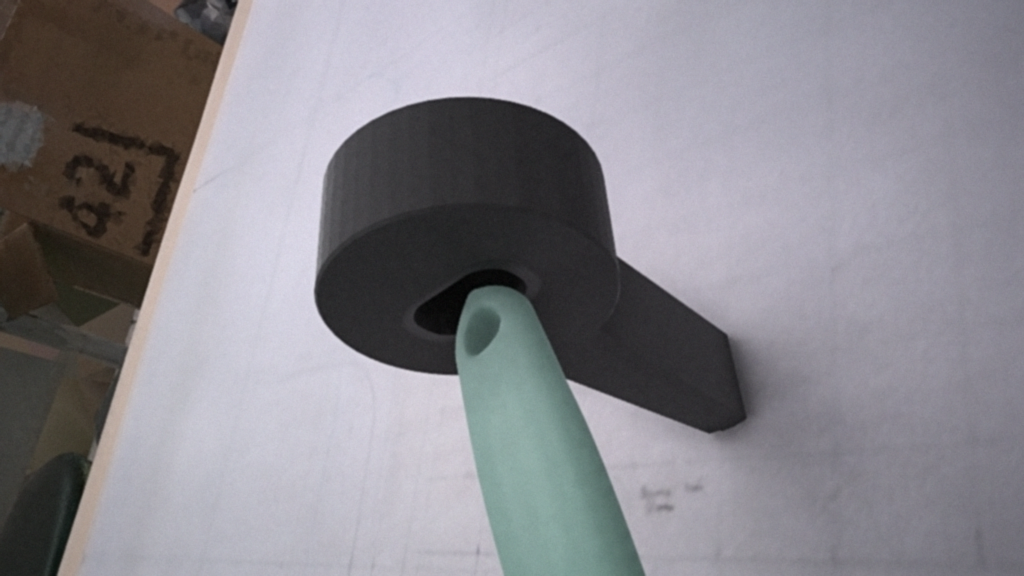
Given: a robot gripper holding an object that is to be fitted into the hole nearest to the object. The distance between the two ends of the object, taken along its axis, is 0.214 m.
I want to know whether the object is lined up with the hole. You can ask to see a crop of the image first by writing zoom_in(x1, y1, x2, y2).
zoom_in(320, 106, 790, 576)
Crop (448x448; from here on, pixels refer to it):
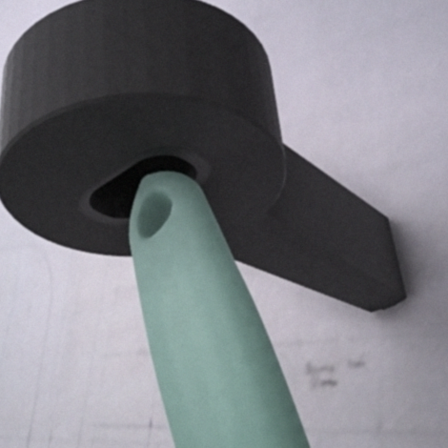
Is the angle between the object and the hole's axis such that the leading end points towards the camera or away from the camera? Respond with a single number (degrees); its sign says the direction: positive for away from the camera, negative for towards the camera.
11
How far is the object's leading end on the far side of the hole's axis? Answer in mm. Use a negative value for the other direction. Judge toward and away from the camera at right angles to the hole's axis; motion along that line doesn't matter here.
-3
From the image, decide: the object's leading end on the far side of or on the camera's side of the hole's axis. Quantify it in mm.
camera's side, 3 mm
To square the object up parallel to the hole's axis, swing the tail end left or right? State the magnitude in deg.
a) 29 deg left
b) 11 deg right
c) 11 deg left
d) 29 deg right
c
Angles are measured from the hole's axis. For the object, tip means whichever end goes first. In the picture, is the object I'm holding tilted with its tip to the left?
Yes
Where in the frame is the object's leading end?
(156, 183)
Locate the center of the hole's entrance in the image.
(142, 188)
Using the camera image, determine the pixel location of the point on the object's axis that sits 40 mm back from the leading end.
(229, 403)
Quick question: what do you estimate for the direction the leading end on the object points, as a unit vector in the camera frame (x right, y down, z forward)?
[-0.25, -0.68, 0.69]
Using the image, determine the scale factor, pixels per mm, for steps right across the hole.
6.2
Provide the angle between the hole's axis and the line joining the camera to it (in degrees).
57 deg
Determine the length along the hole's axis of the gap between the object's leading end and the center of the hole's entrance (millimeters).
1 mm
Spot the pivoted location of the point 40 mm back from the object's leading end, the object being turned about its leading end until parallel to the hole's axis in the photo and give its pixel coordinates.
(170, 437)
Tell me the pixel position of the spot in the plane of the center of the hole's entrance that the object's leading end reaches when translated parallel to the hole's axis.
(156, 176)
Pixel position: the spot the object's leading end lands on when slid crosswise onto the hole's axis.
(142, 195)
